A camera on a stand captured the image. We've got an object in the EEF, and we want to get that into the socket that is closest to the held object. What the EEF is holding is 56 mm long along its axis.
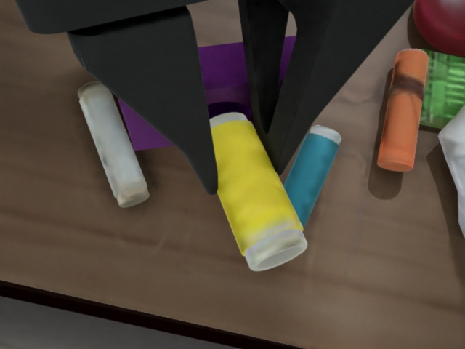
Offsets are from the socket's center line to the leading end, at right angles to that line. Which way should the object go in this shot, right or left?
It should go right.

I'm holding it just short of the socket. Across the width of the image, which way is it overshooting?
To the left.

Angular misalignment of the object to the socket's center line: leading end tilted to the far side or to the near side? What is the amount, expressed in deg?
near side, 8°
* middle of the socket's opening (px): [222, 116]
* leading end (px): [221, 123]
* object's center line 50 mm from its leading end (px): [274, 241]
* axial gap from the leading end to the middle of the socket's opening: 0.4 cm
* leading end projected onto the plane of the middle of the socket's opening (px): [220, 116]
